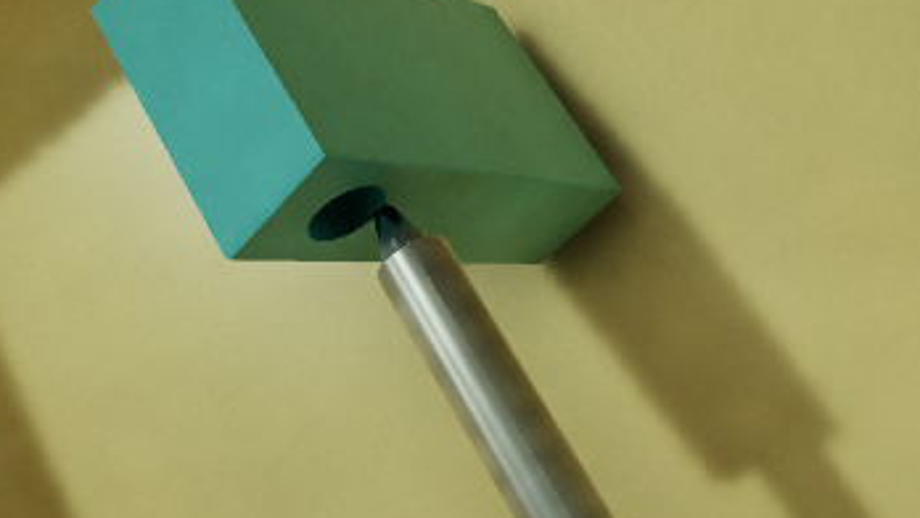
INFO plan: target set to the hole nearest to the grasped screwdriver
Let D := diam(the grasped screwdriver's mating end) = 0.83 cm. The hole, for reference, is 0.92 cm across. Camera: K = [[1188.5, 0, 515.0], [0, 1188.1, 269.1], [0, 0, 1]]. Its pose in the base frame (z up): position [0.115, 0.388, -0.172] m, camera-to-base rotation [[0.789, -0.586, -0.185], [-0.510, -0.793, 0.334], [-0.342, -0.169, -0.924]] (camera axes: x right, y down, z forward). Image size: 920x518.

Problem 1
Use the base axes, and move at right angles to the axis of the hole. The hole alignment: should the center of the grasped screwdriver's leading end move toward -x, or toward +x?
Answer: -x
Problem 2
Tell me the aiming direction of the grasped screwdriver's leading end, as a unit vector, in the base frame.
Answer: [0.00, 1.00, -0.02]
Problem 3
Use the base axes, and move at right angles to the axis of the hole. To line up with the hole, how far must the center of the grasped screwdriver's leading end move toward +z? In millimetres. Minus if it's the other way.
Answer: 3
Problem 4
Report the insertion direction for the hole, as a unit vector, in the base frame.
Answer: [0.00, 1.00, 0.00]
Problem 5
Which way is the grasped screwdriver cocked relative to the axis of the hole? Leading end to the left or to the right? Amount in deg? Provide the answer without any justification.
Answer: Right, 1°
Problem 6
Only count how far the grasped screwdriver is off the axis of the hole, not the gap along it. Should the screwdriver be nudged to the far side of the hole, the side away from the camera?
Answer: No
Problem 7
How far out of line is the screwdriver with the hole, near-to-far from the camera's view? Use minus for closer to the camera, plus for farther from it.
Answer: +2 mm
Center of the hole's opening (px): (347, 214)
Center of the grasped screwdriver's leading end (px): (380, 207)
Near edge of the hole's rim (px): (336, 197)
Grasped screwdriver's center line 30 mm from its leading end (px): (520, 442)
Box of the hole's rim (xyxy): [307, 185, 386, 241]
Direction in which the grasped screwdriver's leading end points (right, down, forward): [-0.50, -0.79, 0.36]
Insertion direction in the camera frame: [-0.51, -0.79, 0.33]
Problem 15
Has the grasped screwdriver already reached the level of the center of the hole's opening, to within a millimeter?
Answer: Yes
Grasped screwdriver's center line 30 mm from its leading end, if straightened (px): (524, 442)
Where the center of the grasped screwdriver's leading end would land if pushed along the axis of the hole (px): (379, 205)
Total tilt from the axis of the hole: 1°
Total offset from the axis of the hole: 4 mm
